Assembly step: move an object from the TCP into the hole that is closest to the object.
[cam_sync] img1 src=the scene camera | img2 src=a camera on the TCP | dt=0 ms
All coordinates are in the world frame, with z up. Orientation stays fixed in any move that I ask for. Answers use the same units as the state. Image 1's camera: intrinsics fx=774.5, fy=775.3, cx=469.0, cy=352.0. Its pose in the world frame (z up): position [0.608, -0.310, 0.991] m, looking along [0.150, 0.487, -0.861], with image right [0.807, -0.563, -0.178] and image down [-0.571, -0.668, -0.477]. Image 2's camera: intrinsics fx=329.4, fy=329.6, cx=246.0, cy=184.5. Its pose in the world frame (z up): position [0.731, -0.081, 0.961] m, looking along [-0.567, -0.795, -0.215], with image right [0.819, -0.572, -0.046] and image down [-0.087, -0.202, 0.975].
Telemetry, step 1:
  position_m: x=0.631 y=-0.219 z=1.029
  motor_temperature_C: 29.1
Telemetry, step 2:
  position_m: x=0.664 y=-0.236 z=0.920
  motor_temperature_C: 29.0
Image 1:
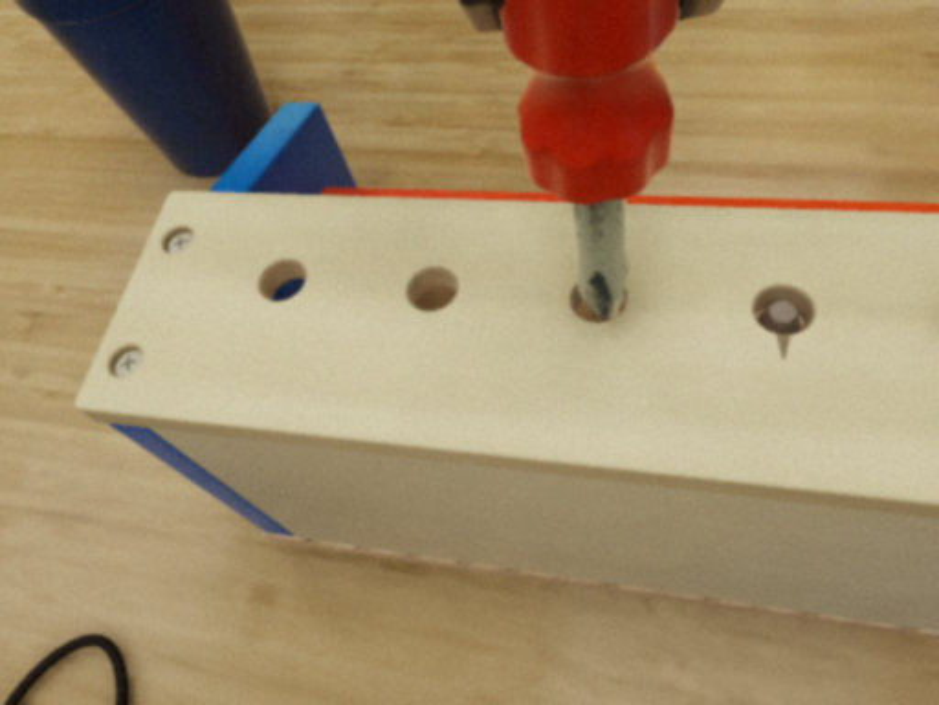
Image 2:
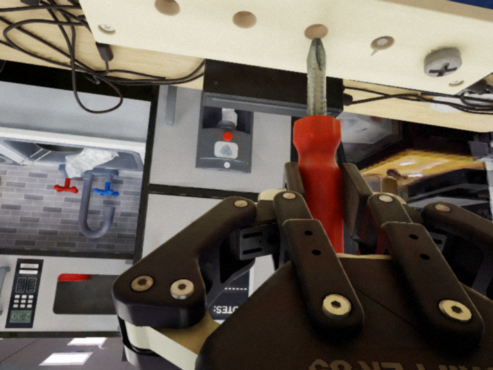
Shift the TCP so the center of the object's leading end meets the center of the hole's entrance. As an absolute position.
x=0.666 y=-0.232 z=0.919
